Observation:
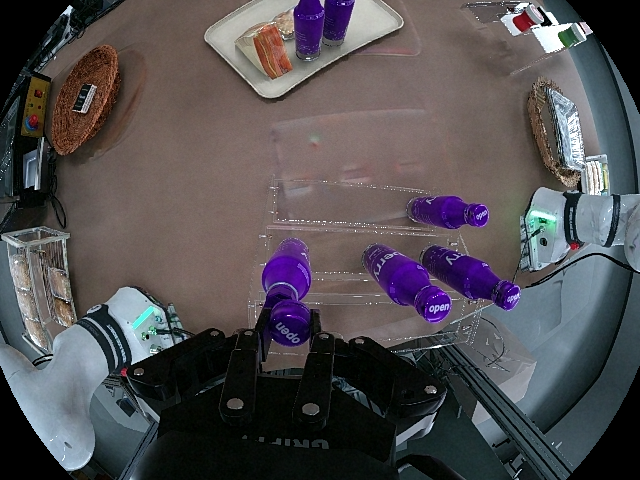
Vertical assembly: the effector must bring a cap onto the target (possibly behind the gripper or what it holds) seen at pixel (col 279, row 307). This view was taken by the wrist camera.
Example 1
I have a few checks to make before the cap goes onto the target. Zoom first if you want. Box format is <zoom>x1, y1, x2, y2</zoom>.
<zoom>250, 260, 350, 360</zoom>
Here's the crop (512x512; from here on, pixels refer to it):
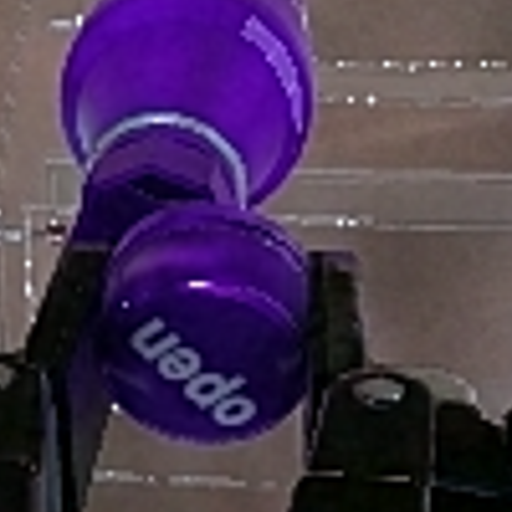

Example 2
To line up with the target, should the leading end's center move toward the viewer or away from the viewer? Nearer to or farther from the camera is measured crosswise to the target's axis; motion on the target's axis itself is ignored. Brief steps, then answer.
Leading end at [211, 291], target at [152, 241]
Gap along the axis ≈ 7.7 mm
Pushed straight on, it lands at [214, 266]
Its miss has a component of 13.5 px away from the viewer
Scale that way ≈ 6.18 px/mm
Offset = 13.5 / 6.18 = 2.2 mm
Final answer: Toward

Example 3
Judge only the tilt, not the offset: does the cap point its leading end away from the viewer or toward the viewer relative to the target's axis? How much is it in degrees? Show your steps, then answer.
If it were straight, the cap would be seen about 28° from end-on
It's seen about 36° from end-on
Its back end leans 36 - 28 = 8° away from the viewer, so its leading end points toward the viewer
Final answer: Toward, 8°

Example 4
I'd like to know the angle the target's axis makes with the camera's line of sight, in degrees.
26°

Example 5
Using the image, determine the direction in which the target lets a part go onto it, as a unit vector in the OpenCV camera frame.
[-0.06, -0.15, 0.99]

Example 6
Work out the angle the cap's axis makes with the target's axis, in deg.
8°
